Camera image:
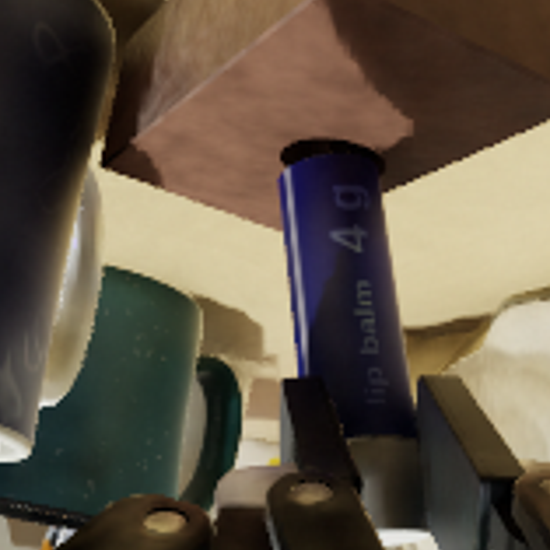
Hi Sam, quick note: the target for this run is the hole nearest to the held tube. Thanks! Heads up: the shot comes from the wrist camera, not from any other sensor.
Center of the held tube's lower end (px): [327, 175]
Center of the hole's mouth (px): [332, 162]
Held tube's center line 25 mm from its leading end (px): [343, 298]
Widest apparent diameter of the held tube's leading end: 101 px
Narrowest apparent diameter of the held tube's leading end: 45 px
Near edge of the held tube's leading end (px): [330, 151]
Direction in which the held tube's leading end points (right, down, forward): [-0.05, -0.91, 0.40]
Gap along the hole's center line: 2.9 mm
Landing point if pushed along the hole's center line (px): [329, 161]
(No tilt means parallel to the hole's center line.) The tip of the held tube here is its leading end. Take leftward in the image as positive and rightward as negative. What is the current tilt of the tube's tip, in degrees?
13°
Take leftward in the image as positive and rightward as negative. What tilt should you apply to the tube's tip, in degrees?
-13°
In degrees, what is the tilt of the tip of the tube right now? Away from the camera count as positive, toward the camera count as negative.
+3°
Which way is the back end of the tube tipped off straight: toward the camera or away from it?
The back end is tipped toward the camera.
